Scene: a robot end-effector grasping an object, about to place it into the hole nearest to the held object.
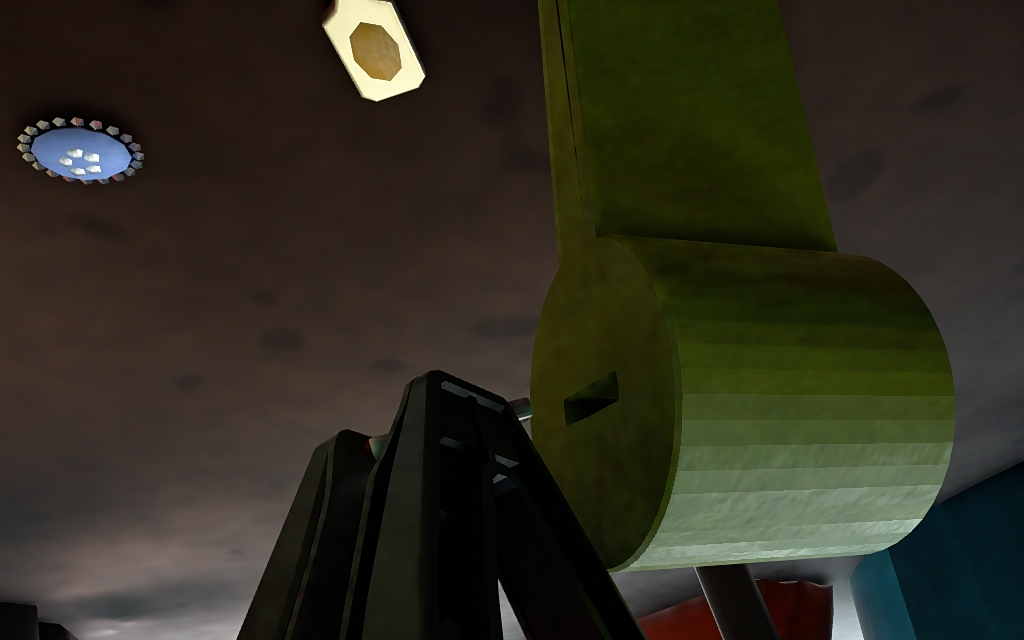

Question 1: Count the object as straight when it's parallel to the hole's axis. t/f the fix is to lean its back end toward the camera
false

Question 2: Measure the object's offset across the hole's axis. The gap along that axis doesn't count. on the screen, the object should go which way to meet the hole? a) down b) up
b

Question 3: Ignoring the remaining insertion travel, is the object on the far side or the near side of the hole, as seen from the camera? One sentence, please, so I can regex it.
It is on the far side.

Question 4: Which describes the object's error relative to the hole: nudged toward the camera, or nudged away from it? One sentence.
It's nudged away from the camera.

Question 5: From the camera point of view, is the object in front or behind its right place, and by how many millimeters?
Behind, 1.7 mm

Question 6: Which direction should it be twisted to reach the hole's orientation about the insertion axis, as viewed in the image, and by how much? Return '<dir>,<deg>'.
clockwise,6

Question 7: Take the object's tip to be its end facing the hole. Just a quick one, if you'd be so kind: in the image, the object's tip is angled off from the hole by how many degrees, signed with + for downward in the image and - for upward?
-14°

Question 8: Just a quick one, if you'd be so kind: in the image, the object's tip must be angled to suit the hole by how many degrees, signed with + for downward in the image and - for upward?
+14°

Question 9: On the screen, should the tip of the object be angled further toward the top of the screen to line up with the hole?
No
